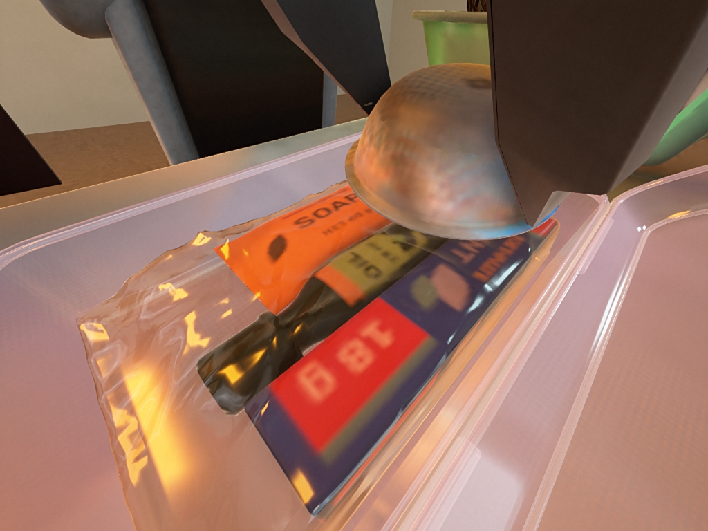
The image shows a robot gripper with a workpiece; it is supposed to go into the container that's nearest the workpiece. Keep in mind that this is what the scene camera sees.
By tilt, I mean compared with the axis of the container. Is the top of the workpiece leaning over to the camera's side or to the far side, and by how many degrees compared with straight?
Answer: To the camera's side, 8 degrees.
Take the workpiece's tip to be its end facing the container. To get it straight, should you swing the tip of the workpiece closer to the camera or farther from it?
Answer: closer
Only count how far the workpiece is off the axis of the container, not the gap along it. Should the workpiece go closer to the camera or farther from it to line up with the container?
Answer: Closer
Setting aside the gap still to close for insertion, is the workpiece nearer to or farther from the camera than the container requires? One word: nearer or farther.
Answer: farther
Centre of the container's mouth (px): (349, 218)
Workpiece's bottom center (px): (447, 165)
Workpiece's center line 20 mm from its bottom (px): (471, 83)
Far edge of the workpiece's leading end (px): (444, 120)
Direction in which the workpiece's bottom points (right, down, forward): [0.01, 0.62, 0.78]
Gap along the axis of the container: 14.3 mm
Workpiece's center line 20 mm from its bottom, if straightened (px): (469, 80)
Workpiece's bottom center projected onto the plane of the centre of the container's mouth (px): (436, 209)
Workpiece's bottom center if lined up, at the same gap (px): (348, 172)
